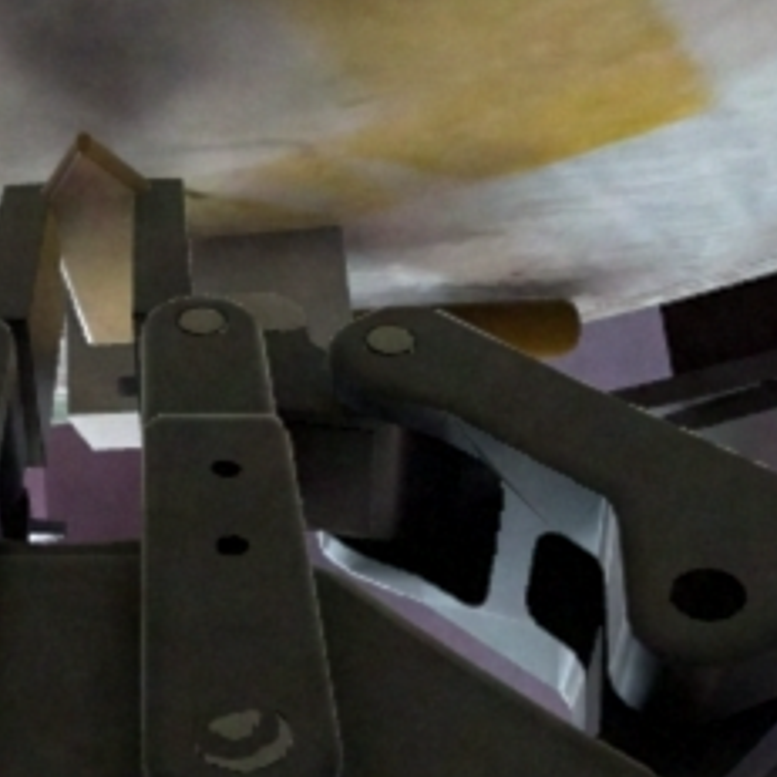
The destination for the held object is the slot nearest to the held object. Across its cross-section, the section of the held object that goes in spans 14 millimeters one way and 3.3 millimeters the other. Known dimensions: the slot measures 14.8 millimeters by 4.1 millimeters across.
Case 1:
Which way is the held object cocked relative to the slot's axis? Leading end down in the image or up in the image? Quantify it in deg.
Down, 5.1 deg
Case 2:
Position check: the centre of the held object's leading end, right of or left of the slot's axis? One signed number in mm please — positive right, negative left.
-3.6
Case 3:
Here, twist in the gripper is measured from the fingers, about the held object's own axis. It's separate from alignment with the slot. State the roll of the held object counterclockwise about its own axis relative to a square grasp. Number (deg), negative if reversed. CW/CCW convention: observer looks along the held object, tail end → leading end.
0.4
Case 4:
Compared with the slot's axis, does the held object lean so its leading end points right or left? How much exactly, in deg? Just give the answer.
Left, 0.7 deg
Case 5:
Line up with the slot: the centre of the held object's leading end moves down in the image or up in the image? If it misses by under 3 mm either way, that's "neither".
Down
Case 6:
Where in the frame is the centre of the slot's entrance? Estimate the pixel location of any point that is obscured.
[155, 384]
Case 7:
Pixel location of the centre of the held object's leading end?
[126, 335]
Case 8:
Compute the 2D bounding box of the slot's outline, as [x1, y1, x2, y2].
[116, 371, 195, 397]
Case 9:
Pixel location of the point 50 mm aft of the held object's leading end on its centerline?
[100, 222]
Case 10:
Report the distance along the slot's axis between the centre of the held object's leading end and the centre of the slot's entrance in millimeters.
Unclear from nearly end-on: about 17 to 42 mm. A look from the side would help.
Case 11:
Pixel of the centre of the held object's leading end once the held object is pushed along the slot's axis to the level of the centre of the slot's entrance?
[136, 361]
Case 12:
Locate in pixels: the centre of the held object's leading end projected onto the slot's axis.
[147, 360]
